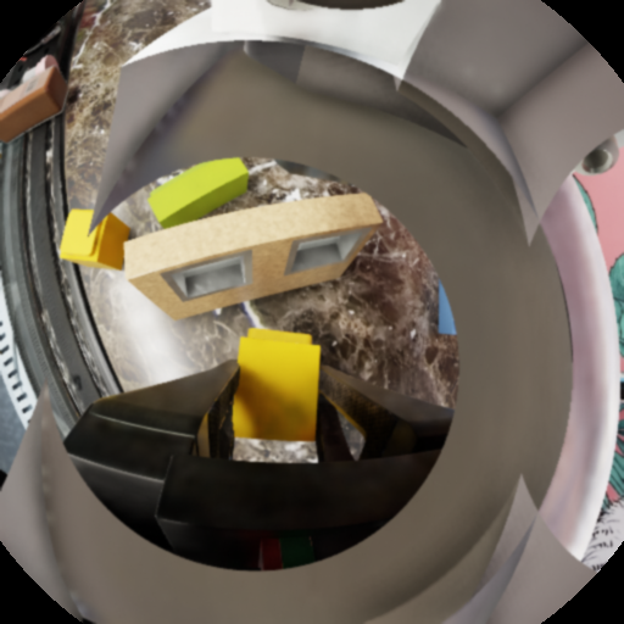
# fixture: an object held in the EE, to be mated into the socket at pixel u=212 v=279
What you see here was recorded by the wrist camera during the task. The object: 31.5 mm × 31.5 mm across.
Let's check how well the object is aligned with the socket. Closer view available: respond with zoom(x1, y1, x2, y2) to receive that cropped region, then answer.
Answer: zoom(120, 170, 400, 450)
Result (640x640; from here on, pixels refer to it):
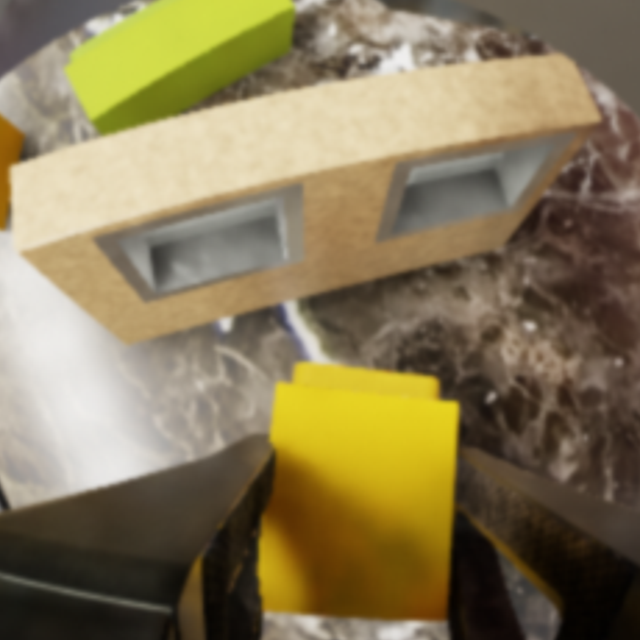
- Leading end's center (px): (362, 384)
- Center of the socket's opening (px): (211, 250)
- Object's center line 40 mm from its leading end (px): (346, 590)
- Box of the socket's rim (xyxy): [116, 196, 288, 294]
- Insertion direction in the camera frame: [-0.31, -0.93, 0.19]
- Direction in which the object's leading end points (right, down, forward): [0.06, -0.95, 0.32]
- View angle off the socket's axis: 66.6 degrees
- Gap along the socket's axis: 35 mm
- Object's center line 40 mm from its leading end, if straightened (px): (425, 578)
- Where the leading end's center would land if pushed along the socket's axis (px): (314, 222)
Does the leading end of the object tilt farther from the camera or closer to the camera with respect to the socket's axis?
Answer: Farther
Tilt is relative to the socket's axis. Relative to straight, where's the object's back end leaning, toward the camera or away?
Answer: It's leaning toward the camera.
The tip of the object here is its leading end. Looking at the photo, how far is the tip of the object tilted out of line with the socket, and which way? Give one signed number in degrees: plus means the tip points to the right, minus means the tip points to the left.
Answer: 22.3°
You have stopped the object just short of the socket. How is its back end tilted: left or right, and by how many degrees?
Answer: Left, 22.3°
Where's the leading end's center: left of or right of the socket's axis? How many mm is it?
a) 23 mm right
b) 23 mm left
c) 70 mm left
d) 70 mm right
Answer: a
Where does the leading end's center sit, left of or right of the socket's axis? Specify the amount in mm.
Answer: Right, 23 mm
